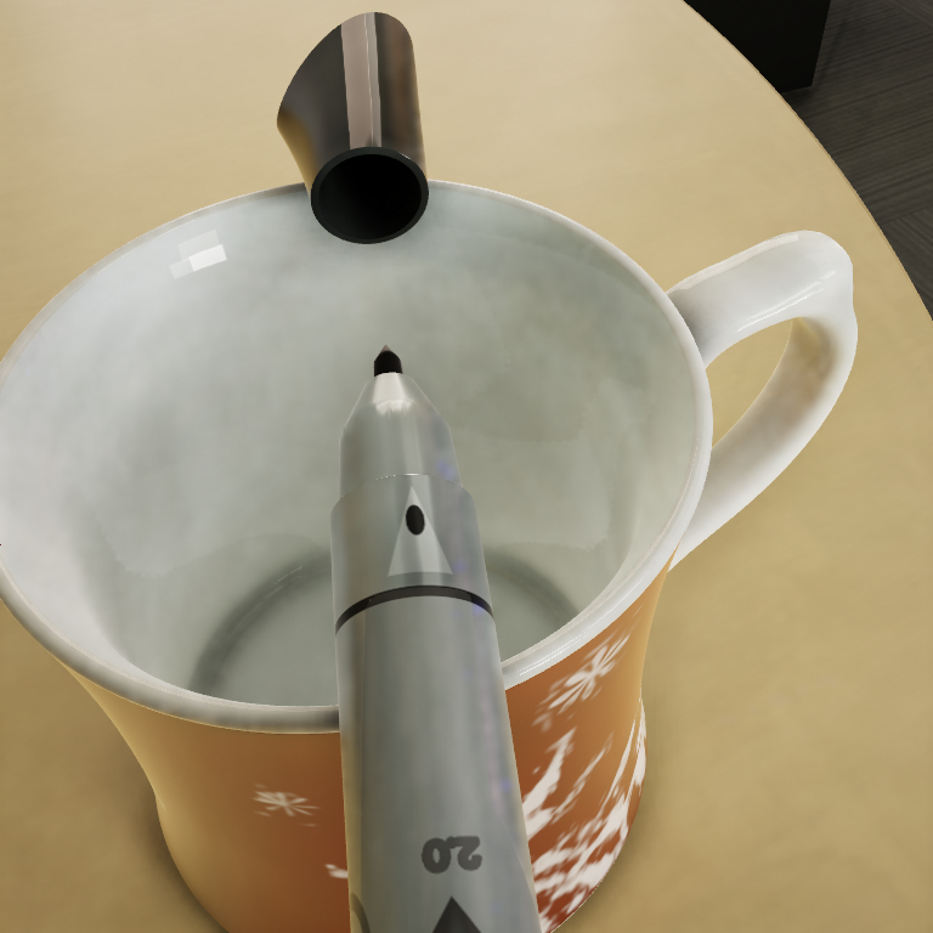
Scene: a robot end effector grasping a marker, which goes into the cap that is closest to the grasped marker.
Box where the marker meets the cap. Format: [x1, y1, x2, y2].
[20, 80, 570, 630]
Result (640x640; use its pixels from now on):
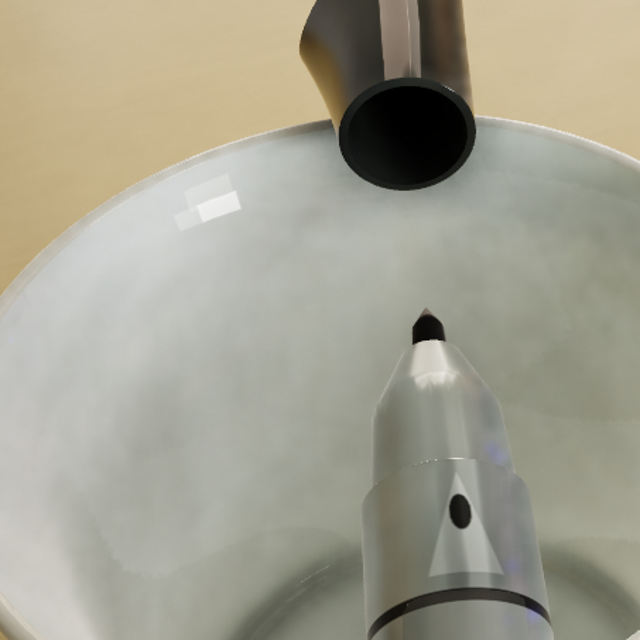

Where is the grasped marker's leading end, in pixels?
(425, 307)

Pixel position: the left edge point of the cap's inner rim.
(347, 142)

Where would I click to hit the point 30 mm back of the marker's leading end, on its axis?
(452, 566)

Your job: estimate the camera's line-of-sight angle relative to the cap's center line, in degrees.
36 degrees

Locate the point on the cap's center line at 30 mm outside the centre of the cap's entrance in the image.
(426, 314)

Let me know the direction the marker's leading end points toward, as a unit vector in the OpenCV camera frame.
[-0.12, -0.80, 0.59]

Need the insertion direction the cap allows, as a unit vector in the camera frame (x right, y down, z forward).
[-0.12, -0.76, 0.64]

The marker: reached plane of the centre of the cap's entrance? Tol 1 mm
no

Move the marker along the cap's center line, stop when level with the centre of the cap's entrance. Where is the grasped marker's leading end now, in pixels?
(404, 112)

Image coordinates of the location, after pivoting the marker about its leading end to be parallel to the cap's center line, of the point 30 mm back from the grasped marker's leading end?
(452, 553)

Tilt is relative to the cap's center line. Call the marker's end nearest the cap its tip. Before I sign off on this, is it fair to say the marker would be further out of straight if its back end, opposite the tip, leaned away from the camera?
Yes

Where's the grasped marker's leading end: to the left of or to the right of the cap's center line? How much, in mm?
0.0 mm

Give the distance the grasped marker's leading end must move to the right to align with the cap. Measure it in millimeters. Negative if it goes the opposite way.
0.0

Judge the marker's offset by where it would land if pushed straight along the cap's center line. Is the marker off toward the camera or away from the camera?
toward the camera
